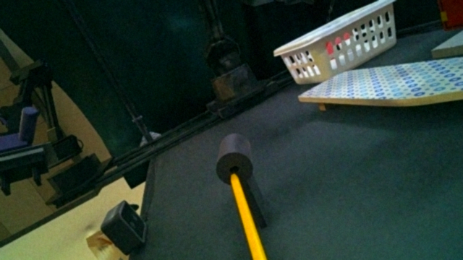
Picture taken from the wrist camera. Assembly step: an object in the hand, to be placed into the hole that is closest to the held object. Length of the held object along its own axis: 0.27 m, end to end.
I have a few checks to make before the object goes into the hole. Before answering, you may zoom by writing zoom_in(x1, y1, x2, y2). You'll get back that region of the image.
zoom_in(180, 140, 280, 240)
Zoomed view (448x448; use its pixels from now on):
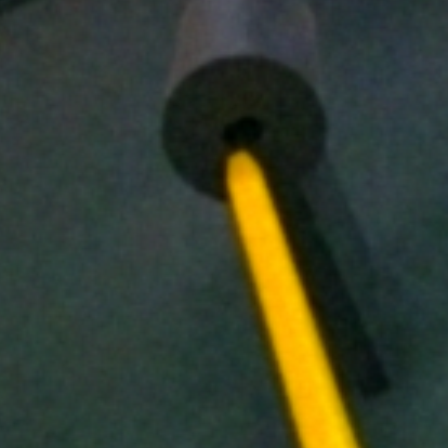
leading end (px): [237, 154]
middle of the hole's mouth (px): [243, 131]
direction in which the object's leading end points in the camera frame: [-0.14, -0.30, 0.94]
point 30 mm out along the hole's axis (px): [239, 211]
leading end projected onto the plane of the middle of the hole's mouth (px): [237, 152]
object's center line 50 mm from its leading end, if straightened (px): [228, 308]

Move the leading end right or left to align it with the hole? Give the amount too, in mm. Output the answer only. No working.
right, 1 mm

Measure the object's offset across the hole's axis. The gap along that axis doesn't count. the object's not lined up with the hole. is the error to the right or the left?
to the left

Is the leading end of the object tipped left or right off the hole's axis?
left

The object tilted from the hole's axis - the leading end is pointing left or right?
left

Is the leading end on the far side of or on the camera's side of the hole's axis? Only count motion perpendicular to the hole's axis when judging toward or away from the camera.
far side
